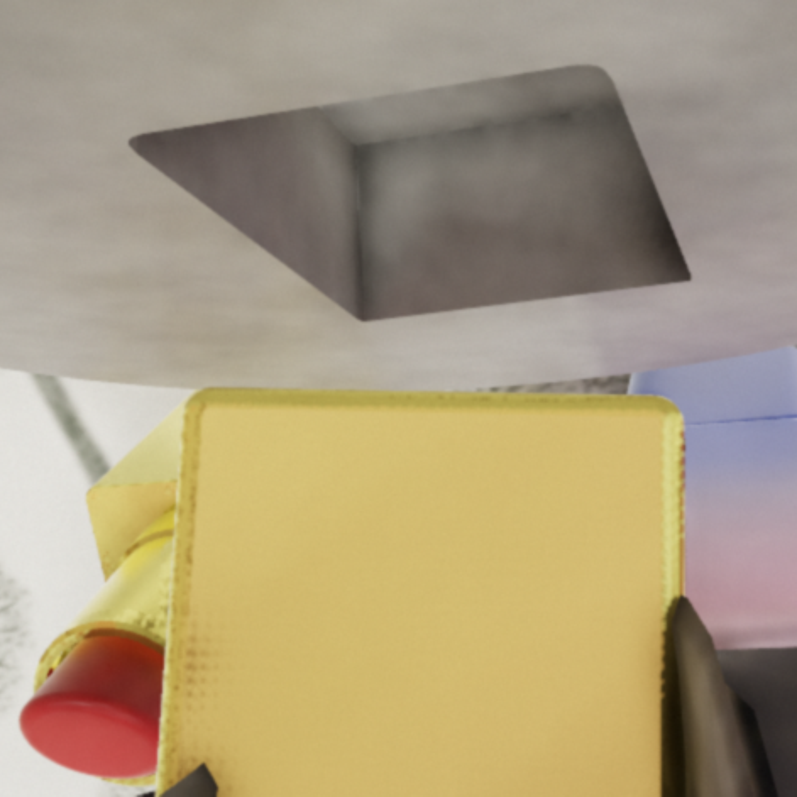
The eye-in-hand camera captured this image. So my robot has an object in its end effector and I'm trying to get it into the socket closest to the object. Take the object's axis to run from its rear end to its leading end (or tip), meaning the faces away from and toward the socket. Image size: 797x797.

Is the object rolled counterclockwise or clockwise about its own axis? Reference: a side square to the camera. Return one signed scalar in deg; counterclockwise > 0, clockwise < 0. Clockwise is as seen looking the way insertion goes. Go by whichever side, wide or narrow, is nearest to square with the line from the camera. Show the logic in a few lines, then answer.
Across its leading end, its midline runs from (254, 435) to (654, 443)
Square to the camera, that would run from (252, 433) to (653, 445)
So it's rolled about 3° counterclockwise
So: 3

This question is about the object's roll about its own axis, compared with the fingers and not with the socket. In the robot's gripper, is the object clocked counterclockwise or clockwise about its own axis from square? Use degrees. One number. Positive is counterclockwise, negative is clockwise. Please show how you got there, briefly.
Across its leading end, its midline runs from (254, 435) to (654, 443)
Square in the fingers, that would run from (252, 434) to (653, 444)
So it's rolled about 2° counterclockwise
So: 2

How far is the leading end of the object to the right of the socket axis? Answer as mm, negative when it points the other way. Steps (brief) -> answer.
Leading end at (453, 439), socket at (454, 221)
Gap along the axis ≈ 12.1 mm
Pushed straight in, it lands at (441, 222)
Its miss has a component of 13.2 px left
Scale that way ≈ 18.16 px/mm
Offset = 13.2 / 18.16 = 0.7 mm
So: -0.7

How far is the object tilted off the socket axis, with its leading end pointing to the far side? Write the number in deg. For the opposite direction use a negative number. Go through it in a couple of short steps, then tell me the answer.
Leading end at (453, 439)
10 mm back along its center line: (447, 633)
If it were straight, that would be at (464, 632)
The difference has a component of 0.6 px to the far side
At about 1.15 px/mm, that's 0.6 / 1.15 = 0.5 mm
Its rear end leans asin(0.5 / 10) = 3° that way, so its leading end points to the near side
So: -3

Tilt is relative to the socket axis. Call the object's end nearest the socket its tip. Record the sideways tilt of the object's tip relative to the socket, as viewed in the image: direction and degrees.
Right, 5°

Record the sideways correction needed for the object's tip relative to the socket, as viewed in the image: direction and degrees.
Left, 5°

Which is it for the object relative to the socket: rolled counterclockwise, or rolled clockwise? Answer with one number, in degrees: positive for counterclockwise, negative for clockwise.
-12

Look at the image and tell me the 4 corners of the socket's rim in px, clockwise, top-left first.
(115, 138), (604, 60), (693, 280), (361, 322)

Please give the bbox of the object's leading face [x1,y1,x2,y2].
[178, 378, 686, 479]

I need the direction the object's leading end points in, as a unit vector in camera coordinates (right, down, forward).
[0.02, -0.97, 0.22]
